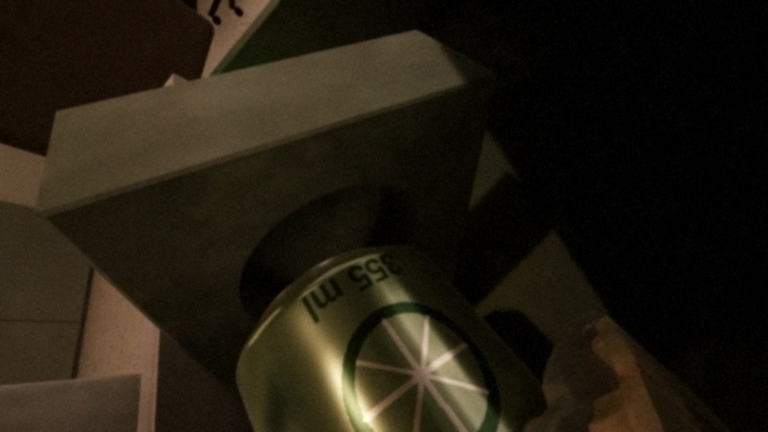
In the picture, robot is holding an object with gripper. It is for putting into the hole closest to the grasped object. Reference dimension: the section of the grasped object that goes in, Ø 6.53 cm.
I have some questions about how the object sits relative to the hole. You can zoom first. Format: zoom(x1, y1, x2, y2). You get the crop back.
zoom(20, 2, 450, 432)
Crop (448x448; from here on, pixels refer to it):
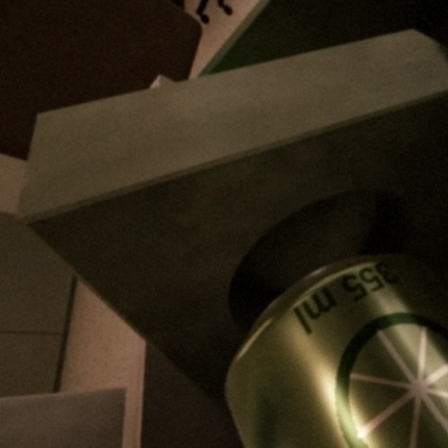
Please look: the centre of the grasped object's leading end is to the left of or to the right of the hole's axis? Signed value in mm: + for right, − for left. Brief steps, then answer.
Leading end at (323, 311), hole at (336, 274)
Gap along the axis ≈ 11.3 mm
Pushed straight in, it lands at (310, 284)
Its miss has a component of 28.3 px left
Scale that way ≈ 3.1 px/mm
Offset = 28.3 / 3.1 = 9.1 mm
Final answer: -9.1
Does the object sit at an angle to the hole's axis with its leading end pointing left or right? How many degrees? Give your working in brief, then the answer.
Leading end at (323, 311)
30 mm back along its center line: (379, 399)
If it were straight, that would be at (369, 402)
The difference has a component of 9.2 px right
At about 3.99 px/mm, that's 9.2 / 3.99 = 2.3 mm
Its rear end leans asin(2.3 / 30) = 4° that way, so its leading end points left
Final answer: left, 4 degrees
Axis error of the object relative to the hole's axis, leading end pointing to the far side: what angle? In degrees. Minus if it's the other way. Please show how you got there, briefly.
If it were straight, the object would be seen about 59° from end-on
It's seen about 65° from end-on
Its rear end leans 65 - 59 = 6° to the far side, so its leading end points to the near side
Final answer: -6
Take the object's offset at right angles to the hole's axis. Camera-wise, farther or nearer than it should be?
Nearer
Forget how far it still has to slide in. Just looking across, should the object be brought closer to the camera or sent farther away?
farther away
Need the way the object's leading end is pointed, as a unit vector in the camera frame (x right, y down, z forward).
[-0.56, -0.65, 0.51]
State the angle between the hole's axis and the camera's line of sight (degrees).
55 degrees
